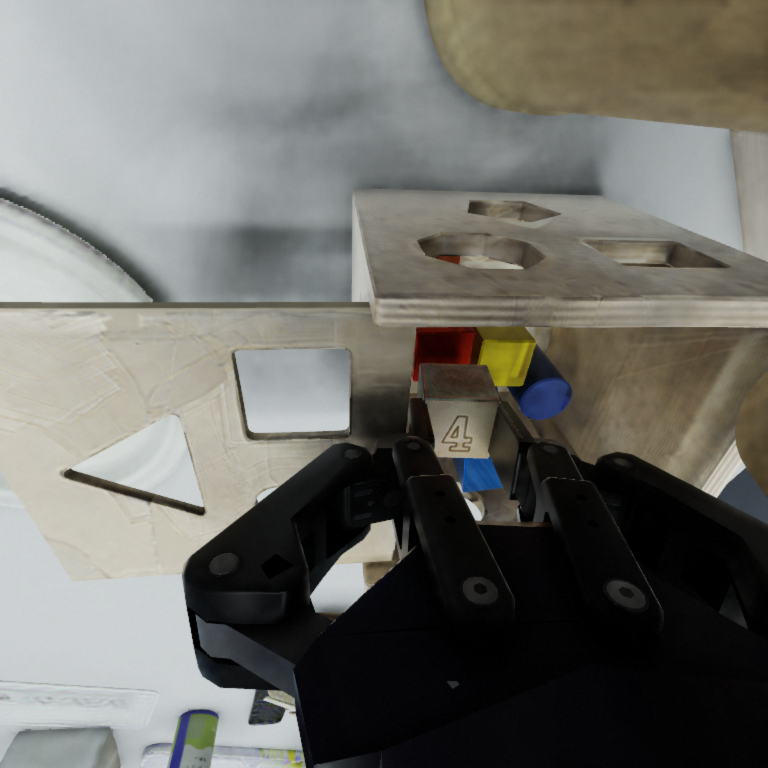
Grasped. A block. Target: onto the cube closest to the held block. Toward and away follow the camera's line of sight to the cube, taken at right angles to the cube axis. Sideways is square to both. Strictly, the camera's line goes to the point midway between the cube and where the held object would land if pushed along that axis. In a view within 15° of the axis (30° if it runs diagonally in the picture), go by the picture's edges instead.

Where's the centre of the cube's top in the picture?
(443, 357)
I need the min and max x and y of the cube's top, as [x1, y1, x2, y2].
[412, 331, 475, 382]
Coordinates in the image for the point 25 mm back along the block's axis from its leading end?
(457, 426)
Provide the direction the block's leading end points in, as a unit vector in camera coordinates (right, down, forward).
[0.01, -0.54, 0.84]
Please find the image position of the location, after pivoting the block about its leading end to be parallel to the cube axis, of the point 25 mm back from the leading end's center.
(464, 427)
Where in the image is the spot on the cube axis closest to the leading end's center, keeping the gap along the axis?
(456, 388)
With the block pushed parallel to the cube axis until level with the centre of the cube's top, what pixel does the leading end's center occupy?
(437, 360)
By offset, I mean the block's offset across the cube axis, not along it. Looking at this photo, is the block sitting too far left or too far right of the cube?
It's sitting too far left.
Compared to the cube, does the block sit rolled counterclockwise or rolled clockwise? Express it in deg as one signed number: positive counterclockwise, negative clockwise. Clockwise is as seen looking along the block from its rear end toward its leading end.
0
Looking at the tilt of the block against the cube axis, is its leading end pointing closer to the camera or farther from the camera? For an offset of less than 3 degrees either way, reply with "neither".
Farther
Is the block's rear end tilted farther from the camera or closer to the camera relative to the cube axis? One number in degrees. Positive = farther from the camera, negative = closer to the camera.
-5
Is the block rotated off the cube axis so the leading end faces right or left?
Right
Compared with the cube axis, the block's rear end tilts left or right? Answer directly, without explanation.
Left
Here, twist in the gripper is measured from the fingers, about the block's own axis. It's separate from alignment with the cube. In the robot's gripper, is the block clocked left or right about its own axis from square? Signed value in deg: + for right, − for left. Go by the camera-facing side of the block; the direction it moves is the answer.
0
